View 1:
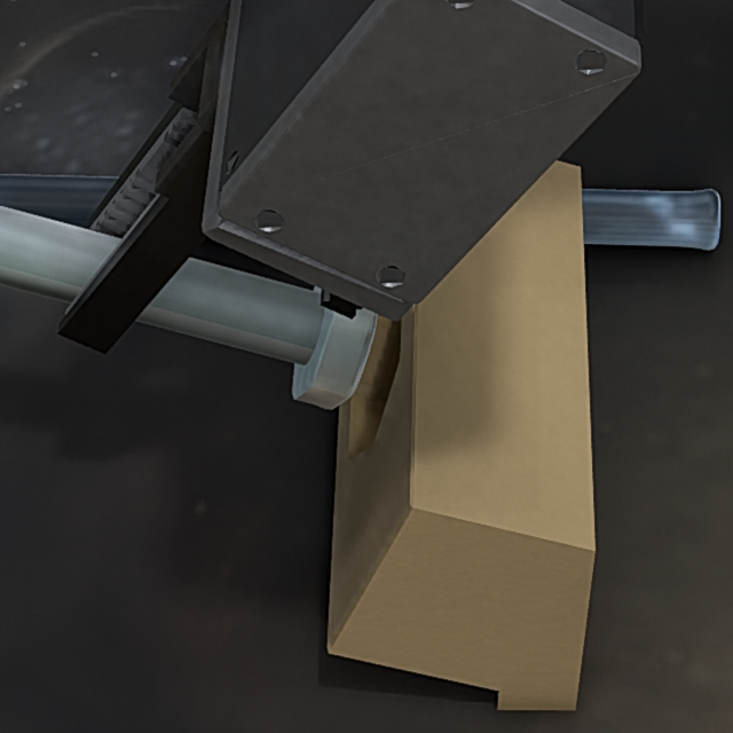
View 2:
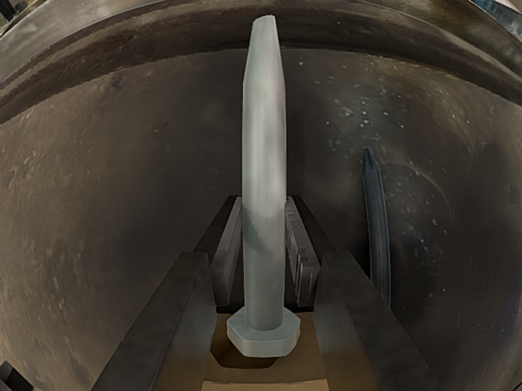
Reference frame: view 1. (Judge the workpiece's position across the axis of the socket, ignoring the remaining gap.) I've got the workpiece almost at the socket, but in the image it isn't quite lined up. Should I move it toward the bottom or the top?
bottom

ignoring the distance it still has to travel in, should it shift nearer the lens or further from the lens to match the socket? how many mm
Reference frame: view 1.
nearer the lens, 6 mm

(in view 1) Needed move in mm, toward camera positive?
6 mm
